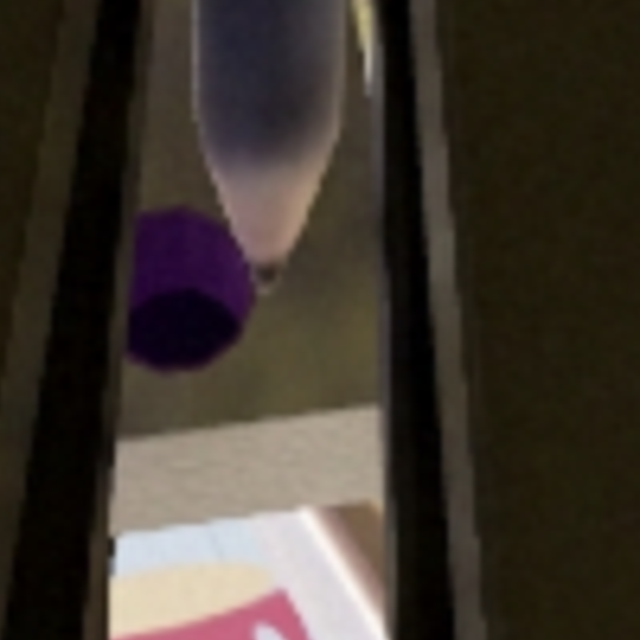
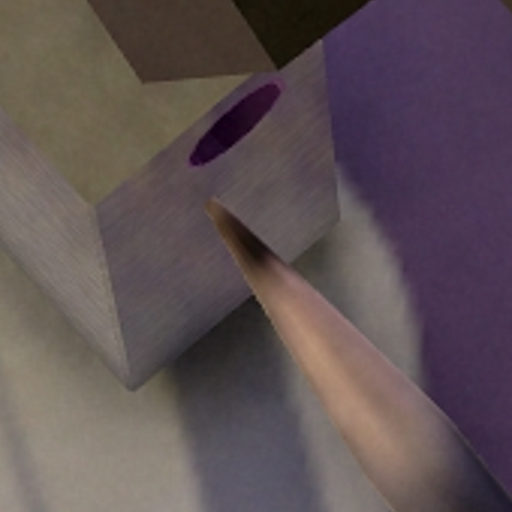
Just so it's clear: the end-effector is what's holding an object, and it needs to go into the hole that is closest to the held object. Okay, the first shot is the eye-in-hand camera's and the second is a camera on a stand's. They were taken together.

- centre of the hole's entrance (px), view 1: (171, 289)
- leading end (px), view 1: (267, 283)
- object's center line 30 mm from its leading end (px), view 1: (267, 51)
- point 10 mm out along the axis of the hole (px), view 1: (167, 256)
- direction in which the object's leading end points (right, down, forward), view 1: [0.02, 0.56, 0.83]
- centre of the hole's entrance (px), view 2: (235, 124)
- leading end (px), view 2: (208, 200)
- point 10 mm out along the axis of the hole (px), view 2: (329, 226)
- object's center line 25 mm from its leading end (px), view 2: (433, 480)
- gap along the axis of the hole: 3.2 mm
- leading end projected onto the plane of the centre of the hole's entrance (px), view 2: (178, 167)
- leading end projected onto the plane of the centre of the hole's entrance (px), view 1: (266, 294)
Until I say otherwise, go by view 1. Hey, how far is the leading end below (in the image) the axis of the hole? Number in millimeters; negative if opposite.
+0.3
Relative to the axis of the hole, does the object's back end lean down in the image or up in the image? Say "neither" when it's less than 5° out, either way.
up
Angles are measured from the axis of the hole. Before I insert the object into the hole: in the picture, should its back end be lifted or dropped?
Dropped
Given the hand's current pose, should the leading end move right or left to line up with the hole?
left
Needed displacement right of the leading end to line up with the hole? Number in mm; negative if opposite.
-5.3
